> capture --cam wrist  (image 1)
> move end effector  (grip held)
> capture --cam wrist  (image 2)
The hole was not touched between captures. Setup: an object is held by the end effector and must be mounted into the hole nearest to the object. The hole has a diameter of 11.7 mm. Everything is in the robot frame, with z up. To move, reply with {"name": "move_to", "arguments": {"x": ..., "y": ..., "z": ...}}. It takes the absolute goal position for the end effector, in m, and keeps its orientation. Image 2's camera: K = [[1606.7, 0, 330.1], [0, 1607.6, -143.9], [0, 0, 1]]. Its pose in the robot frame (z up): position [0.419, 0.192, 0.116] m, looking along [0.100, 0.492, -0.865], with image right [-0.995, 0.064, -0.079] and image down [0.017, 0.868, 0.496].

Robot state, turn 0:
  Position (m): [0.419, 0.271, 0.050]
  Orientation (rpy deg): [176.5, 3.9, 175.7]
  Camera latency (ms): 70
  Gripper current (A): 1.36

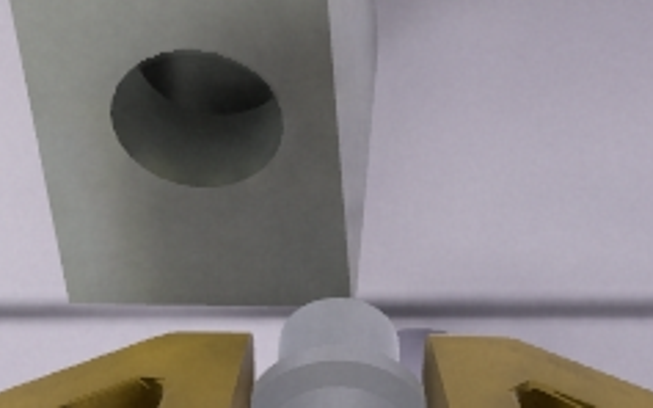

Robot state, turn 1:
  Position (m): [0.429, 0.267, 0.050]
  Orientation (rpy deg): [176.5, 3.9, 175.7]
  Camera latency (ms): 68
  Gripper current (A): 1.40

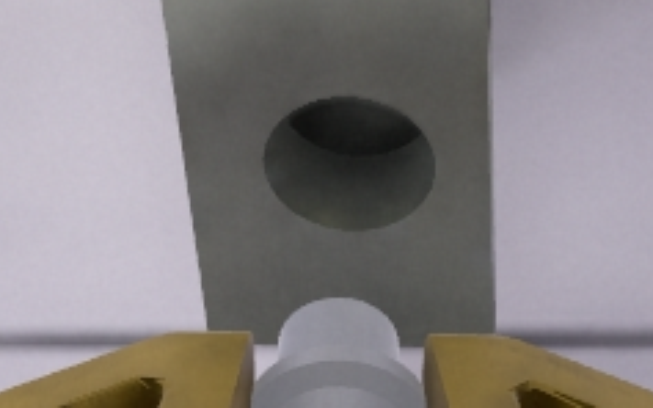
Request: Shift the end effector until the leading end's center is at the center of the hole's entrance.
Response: {"name": "move_to", "arguments": {"x": 0.429, "y": 0.264, "z": 0.037}}
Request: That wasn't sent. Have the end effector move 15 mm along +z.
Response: {"name": "move_to", "arguments": {"x": 0.429, "y": 0.267, "z": 0.065}}
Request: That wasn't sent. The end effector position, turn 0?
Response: [0.419, 0.271, 0.050]
